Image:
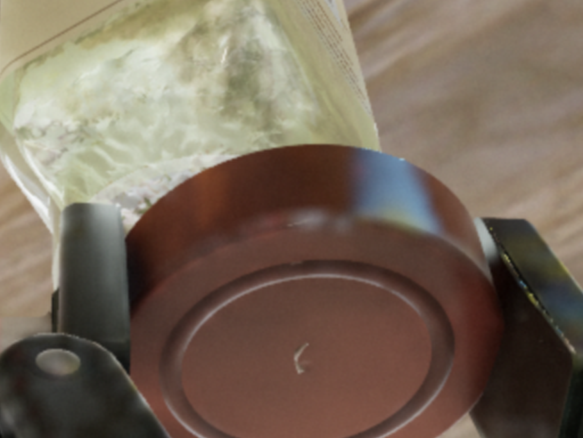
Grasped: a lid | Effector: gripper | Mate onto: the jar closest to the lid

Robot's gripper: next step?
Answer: Shift the lid 10.2 mm left and 1.9 mm away from the camera. Then push it straight on.

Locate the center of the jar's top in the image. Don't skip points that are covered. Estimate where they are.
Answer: (205, 274)

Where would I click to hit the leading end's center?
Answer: (292, 290)

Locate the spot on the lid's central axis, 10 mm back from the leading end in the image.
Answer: (302, 351)

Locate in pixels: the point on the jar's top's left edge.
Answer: (54, 295)

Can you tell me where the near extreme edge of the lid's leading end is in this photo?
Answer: (276, 145)

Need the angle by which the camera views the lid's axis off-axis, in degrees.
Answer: 46°

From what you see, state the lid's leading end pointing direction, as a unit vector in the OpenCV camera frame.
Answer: [-0.01, -0.71, 0.70]

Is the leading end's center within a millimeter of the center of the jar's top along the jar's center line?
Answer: no

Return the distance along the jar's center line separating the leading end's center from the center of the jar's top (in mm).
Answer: 6.7 mm

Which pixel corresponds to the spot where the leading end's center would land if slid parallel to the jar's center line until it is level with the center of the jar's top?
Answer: (286, 251)

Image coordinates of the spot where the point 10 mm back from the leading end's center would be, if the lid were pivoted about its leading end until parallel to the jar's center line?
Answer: (303, 351)

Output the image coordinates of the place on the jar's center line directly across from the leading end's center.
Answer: (210, 312)

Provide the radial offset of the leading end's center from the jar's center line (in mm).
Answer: 10.4 mm
